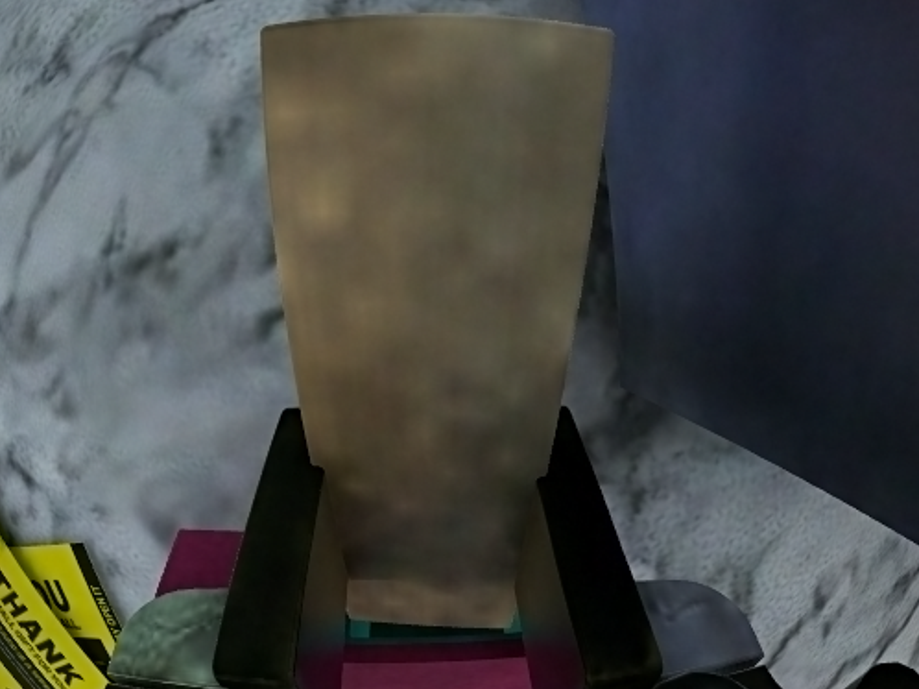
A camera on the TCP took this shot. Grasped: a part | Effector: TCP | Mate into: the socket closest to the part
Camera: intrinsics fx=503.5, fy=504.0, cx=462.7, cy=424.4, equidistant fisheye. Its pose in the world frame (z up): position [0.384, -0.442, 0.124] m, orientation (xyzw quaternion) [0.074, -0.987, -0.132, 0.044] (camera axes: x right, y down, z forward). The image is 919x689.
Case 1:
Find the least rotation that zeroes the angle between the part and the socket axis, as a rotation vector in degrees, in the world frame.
[0, 1, 1]

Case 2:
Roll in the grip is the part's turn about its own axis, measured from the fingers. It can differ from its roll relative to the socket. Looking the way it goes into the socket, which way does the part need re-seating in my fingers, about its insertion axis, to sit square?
Counterclockwise

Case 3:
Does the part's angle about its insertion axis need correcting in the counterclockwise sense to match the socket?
Yes.

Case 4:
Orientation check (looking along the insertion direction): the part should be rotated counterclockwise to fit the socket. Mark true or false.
True

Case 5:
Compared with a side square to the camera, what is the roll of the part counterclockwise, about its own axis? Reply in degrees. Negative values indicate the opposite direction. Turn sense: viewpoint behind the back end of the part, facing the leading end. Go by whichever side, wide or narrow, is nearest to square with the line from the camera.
-4

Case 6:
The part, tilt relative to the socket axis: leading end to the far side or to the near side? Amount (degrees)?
far side, 1 degree

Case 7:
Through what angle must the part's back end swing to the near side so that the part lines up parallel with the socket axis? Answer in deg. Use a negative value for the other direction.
-1

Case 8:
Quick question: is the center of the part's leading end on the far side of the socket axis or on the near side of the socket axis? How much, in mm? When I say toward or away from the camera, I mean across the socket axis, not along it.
near side, 1.8 mm

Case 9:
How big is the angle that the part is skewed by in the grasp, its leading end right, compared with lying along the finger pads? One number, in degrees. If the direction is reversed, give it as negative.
0

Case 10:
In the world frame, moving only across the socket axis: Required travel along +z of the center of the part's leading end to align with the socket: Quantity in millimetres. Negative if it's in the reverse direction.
-1.6

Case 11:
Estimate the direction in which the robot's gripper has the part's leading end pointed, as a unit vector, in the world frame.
[-0.13, 0.91, -0.40]

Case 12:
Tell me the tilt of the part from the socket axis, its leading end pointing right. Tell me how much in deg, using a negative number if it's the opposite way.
-1
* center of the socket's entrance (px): [435, 591]
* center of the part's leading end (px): [432, 587]
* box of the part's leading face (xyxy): [348, 547, 511, 630]
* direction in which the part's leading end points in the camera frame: [-0.04, 0.78, 0.63]
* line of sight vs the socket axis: 33 degrees
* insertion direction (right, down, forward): [-0.02, 0.78, 0.62]
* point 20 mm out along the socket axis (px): [432, 514]
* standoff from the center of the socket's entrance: 3.9 mm
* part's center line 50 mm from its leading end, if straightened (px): [422, 293]
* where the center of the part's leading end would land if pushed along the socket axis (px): [432, 600]
